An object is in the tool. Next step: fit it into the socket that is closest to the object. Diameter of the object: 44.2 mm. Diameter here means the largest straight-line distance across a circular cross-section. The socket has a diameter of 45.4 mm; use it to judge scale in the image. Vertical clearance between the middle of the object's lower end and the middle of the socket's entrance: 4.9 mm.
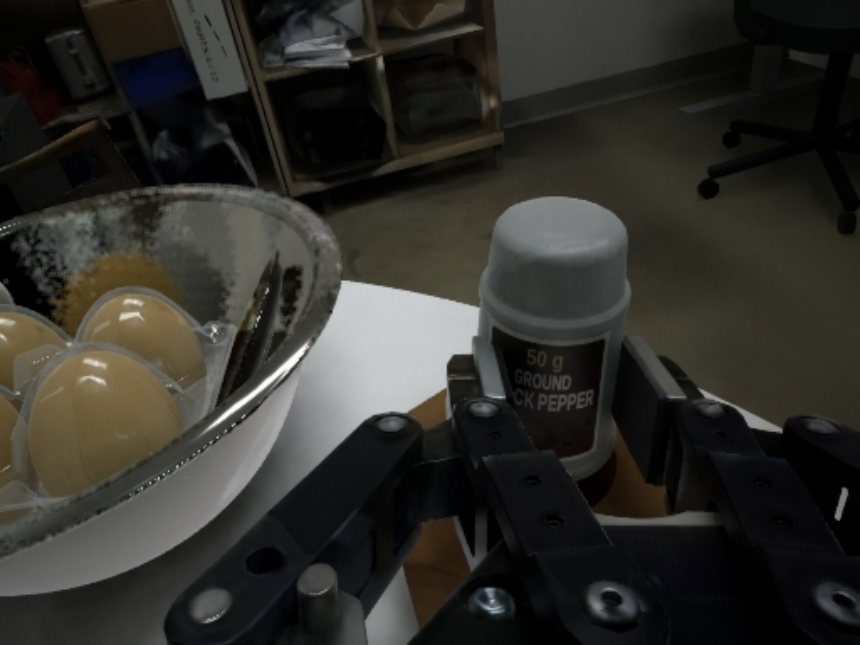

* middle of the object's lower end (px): (539, 428)
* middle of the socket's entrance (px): (537, 457)
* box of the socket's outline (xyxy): [461, 402, 616, 522]
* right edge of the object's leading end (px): (614, 432)
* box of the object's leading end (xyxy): [465, 379, 614, 487]
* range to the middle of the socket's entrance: 19.5 cm
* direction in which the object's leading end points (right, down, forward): [0.03, 0.81, 0.59]
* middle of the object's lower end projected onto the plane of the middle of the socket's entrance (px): (539, 439)
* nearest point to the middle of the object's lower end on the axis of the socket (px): (536, 446)

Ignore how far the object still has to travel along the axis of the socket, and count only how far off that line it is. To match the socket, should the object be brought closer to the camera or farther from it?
Closer

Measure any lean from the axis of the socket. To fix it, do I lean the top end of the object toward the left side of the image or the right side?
Left side

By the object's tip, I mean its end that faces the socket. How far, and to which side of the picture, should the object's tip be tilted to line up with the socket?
6° to the right
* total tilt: 6 degrees
